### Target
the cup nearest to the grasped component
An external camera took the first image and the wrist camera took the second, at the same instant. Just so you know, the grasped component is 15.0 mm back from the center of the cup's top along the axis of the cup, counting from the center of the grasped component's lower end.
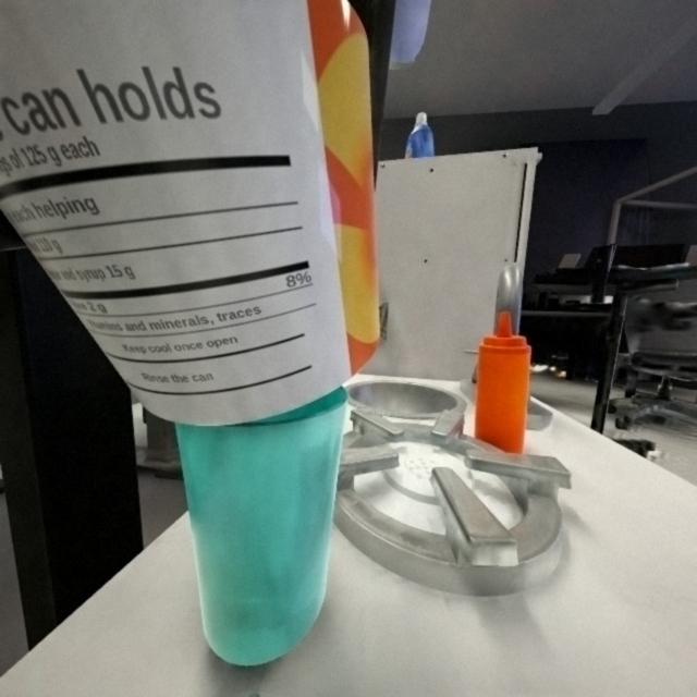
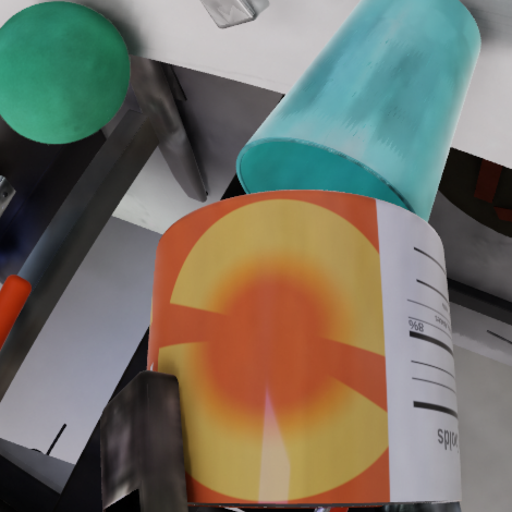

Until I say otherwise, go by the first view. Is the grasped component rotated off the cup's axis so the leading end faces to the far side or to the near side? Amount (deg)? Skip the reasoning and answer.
22 degrees to the far side
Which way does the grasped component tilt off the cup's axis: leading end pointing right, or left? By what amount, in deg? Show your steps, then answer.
Leading end at [270, 342]
50 mm back along its center line: [202, 119]
If it were straight, that would be at [270, 162]
The difference has a component of 59.7 px left
At about 4.72 px/mm, that's 59.7 / 4.72 = 12.6 mm
Its back end leans asin(12.6 / 50) = 15° that way, so its leading end points right
=> 15 degrees right
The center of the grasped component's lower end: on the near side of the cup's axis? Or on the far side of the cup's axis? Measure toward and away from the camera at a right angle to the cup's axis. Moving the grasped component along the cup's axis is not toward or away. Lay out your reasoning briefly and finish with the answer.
The first view: leading end at [270, 342], cup at [269, 391]
The second view: leading end at [299, 258], cup at [325, 207]
Let g be the gap along the axis, d the offset away from the first view's camera, and s the offset to the right in the first view
s ≈ 0.3 mm
In the first view it looks 14.3 mm out along the axis: 0.96 g + 0.27 d = 14.3
In the second view it looks 0.2 mm across the axis (right is positive): -0.7 d - 0.72 s = 0.2
Solving: g = 15.1 mm, d = -0.6 mm
=> Near side
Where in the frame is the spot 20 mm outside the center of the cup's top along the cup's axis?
[269, 325]
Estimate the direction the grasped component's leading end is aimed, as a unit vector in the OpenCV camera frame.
[0.10, 0.86, 0.51]
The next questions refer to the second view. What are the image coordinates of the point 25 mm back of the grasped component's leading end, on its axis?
[300, 365]
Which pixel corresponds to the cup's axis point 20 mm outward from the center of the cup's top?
[289, 277]
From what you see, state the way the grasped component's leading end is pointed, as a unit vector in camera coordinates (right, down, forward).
[0.00, -0.94, 0.35]
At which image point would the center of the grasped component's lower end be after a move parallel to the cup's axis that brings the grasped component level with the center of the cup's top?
[326, 206]
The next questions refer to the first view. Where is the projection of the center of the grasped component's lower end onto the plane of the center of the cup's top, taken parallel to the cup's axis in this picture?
[270, 391]
